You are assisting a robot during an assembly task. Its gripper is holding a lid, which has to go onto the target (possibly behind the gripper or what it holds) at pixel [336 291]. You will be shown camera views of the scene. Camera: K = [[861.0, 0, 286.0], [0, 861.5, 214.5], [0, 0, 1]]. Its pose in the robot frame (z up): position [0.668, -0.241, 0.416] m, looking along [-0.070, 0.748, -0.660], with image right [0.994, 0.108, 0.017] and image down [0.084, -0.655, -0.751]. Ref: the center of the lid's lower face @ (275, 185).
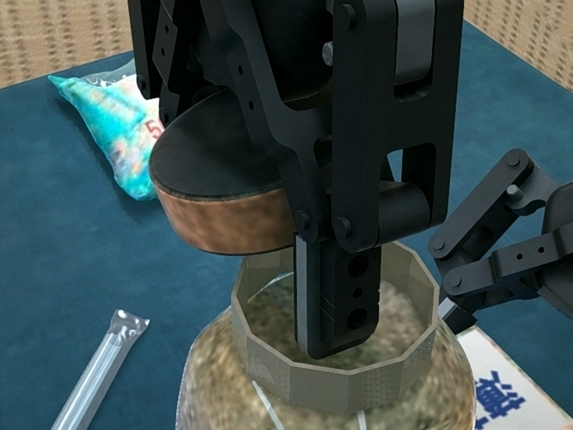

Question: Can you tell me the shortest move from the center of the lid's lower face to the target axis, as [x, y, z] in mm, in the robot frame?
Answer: [20.6, -27.5, 0.0]

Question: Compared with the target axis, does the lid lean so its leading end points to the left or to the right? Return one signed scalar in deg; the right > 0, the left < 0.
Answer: +17.2

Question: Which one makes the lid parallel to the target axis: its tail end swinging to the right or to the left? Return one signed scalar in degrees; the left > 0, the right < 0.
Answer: -17.2

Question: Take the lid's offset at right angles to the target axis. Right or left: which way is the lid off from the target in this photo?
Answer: It's off to the left.

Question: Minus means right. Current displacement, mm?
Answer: 18.8 mm

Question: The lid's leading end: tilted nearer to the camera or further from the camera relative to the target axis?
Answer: nearer

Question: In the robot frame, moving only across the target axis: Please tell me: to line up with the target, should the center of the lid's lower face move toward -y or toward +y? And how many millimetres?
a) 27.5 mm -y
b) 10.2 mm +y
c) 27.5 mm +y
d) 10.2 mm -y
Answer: a

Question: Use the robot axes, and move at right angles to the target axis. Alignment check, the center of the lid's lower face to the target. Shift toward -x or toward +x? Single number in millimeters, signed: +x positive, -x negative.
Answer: +20.6

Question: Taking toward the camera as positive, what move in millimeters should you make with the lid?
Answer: 28.8 mm

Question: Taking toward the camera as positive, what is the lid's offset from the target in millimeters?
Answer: -28.8 mm

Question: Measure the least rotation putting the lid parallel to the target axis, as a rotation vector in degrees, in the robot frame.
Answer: [3, 17, 0]
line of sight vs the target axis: 43.8°
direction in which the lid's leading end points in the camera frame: [0.27, 0.78, 0.56]
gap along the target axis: 13.7 mm
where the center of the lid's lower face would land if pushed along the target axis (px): (275, 220)
